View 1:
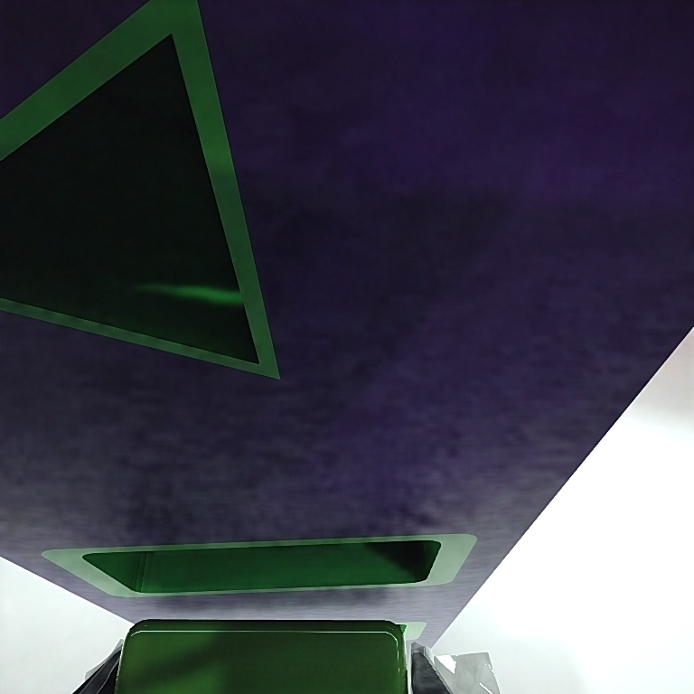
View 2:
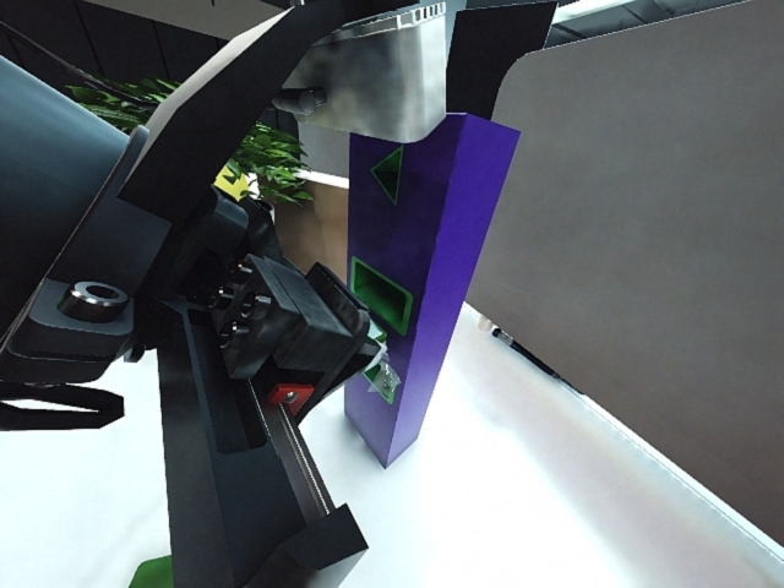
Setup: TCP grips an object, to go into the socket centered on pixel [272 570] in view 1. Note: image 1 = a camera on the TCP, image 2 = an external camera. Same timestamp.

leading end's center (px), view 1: [271, 626]
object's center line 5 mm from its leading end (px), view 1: [269, 659]
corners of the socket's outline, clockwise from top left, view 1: [75, 553], [443, 539], [425, 582], [137, 594]
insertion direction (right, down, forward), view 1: [-0.03, -0.82, 0.57]
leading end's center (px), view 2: [366, 324]
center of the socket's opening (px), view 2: [376, 293]
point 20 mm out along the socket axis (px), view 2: [347, 304]
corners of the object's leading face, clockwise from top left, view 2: [349, 293], [389, 333], [384, 357], [348, 317]
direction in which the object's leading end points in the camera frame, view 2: [0.77, -0.28, 0.58]
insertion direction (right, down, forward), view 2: [0.74, -0.28, 0.61]
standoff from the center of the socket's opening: 4 mm
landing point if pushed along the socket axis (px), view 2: [370, 322]
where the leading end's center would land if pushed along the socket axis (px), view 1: [272, 603]
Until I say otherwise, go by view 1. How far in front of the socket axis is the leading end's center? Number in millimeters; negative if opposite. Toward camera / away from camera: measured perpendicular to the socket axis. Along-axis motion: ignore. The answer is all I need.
-24
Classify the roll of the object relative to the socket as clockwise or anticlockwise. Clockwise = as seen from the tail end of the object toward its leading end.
clockwise
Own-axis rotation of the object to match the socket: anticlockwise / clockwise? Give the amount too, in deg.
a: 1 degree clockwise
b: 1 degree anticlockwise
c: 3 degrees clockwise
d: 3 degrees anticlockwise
d
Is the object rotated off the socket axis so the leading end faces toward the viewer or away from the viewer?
toward
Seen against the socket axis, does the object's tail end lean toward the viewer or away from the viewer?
away
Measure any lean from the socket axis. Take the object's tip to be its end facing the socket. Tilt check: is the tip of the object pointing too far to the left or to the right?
right
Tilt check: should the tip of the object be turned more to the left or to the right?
left
